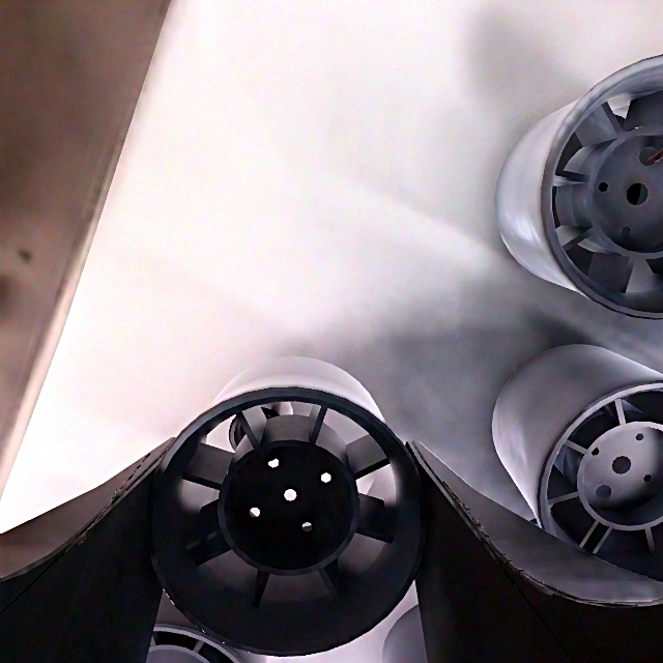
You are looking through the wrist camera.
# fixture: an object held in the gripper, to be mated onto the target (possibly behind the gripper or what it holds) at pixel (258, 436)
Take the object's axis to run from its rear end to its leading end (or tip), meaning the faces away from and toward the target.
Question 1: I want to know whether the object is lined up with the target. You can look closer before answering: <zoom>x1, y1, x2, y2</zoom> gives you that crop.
<zoom>150, 290, 490, 630</zoom>
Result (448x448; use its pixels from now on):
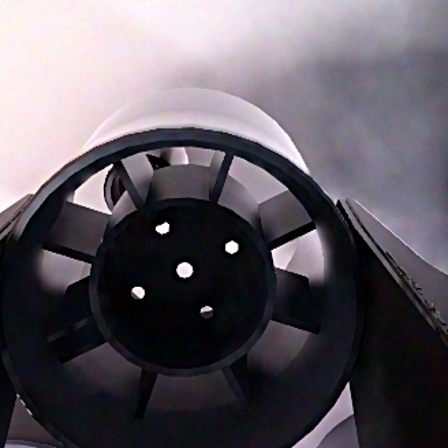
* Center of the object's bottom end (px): [190, 207]
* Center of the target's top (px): [143, 192]
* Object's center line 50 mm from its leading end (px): [181, 312]
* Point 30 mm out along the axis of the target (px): [123, 254]
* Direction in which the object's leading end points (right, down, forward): [-0.03, -0.12, 0.99]
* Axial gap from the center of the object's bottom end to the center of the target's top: 7 mm
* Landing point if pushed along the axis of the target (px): [192, 194]
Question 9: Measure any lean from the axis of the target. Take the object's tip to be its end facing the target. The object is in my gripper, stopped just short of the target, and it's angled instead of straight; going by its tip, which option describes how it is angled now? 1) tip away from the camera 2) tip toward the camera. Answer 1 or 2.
1
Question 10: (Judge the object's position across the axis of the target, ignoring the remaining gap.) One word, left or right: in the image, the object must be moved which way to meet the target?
left
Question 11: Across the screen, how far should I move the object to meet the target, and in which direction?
11 mm to the left
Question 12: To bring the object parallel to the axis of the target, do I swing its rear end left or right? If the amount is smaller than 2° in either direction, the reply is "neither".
neither
